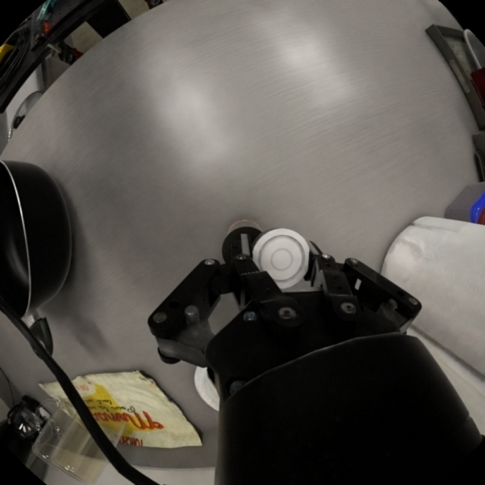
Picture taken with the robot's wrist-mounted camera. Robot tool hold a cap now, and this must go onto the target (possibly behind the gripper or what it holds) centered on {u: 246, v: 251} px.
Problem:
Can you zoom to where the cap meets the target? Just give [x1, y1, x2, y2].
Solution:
[210, 190, 360, 340]
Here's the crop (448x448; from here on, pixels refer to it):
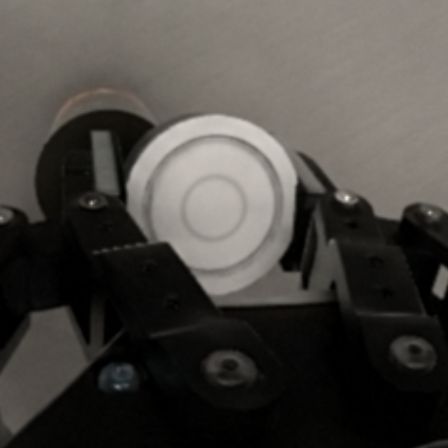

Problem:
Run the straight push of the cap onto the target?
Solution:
No. Tilt the cap's back end 4° left and 4° down in the image, pivoting on its leading end. Move the cap 21.4 mm left and 2.0 mm down in the image. Then push it straight on.
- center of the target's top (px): [108, 182]
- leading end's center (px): [200, 197]
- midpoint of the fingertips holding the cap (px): [182, 162]
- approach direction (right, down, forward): [0.00, -0.19, 0.98]

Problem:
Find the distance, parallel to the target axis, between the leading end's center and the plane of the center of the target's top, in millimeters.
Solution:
Unclear when looking along the axis: about 19 to 38 mm. A look from the side would settle it.
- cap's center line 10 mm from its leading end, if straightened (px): [208, 208]
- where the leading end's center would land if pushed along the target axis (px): [186, 175]
